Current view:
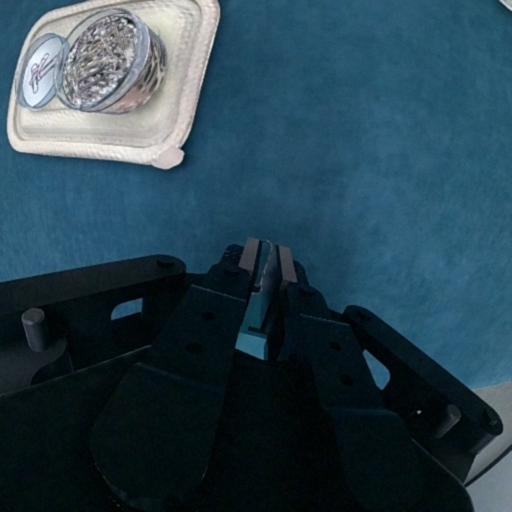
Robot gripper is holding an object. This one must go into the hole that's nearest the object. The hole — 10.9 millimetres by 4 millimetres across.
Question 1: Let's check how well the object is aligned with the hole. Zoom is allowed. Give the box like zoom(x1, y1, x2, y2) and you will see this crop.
zoom(170, 210, 300, 340)
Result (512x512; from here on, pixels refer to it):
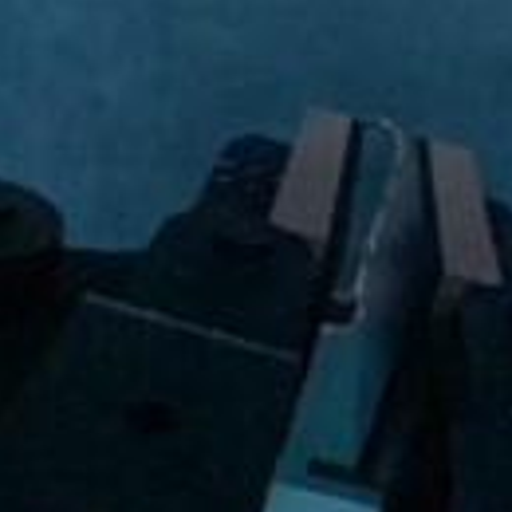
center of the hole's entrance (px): (346, 475)
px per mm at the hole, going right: 7.5
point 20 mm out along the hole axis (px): (388, 353)

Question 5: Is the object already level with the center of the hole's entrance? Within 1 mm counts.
no
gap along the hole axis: 20.4 mm
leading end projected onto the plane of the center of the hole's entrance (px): (287, 458)
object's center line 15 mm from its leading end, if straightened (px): (357, 227)
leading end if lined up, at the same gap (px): (389, 351)

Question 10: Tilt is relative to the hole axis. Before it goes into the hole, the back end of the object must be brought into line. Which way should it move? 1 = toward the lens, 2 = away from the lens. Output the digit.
1

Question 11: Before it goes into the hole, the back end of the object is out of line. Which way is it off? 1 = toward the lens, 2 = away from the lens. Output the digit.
2

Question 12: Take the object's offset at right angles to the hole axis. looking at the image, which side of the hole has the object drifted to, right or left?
left

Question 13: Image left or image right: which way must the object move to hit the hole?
Image right

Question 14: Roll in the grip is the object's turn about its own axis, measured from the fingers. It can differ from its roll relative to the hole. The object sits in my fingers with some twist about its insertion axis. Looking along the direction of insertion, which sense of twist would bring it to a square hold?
Counterclockwise

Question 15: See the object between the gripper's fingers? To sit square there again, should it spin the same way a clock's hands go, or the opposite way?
It should spin the opposite way to a clock's hands, by 12.1°.
